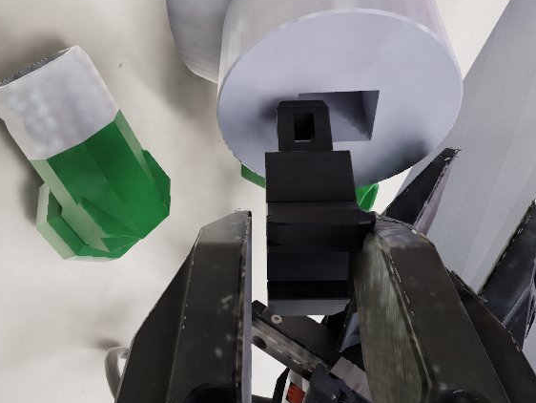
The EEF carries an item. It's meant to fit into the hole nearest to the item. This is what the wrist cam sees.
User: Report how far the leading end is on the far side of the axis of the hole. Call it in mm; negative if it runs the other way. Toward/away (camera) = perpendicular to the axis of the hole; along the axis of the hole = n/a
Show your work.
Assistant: Leading end at [300, 111], hole at [336, 118]
Gap along the axis ≈ 1.7 mm
Pushed straight in, it lands at [300, 106]
Its miss has a component of 15.7 px nearer to the camera
Scale that way ≈ 2.96 px/mm
Offset = 15.7 / 2.96 = 5.3 mm
=> -5.3
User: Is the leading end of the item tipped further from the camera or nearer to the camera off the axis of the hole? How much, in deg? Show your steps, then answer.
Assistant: Leading end at [300, 111]
30 mm back along its center line: [308, 217]
If it were straight, that would be at [306, 211]
The difference has a component of 7.5 px further from the camera
At about 2.77 px/mm, that's 7.5 / 2.77 = 2.7 mm
Its rear end leans asin(2.7 / 30) = 5° that way, so its leading end points nearer to the camera
=> 5° nearer
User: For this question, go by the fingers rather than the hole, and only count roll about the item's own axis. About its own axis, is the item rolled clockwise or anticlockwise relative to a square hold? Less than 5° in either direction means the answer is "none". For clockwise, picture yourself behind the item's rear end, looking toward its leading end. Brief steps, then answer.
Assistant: Across its leading end, its midline runs from [278, 111] to [323, 110]
Square in the fingers, that would run from [278, 111] to [323, 111]
So it's rolled about 1° anticlockwise
=> none
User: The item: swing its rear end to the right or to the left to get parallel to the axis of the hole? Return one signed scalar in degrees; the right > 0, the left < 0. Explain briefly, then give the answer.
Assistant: Leading end at [300, 111]
30 mm back along its center line: [308, 217]
If it were straight, that would be at [306, 211]
The difference has a component of 0.7 px to the right
At about 4.78 px/mm, that's 0.7 / 4.78 = 0.1 mm
Its rear end leans asin(0.1 / 30) = 0° that way
=> 0
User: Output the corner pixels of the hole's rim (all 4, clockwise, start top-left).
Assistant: [298, 93], [379, 90], [370, 140], [297, 143]
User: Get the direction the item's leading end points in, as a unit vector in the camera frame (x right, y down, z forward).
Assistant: [0.00, -0.85, 0.53]
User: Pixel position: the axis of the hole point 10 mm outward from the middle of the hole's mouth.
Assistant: [339, 147]
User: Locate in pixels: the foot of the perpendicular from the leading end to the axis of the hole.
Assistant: [336, 122]
